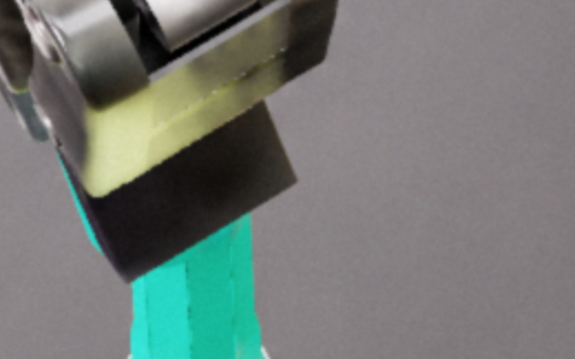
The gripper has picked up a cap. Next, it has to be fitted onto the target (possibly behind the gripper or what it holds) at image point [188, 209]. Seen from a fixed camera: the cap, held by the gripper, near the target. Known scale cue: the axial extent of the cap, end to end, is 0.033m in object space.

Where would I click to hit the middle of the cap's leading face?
(164, 204)
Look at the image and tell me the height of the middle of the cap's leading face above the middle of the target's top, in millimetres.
5
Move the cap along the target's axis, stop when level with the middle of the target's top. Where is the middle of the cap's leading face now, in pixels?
(165, 231)
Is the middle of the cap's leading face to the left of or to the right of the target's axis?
Left
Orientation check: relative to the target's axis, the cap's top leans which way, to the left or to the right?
Left
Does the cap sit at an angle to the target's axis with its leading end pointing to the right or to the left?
Right
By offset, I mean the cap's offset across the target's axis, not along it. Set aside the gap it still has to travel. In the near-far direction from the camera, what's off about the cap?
It's too near the camera.
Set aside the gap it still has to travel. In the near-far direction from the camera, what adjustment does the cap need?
Move it farther from the camera.
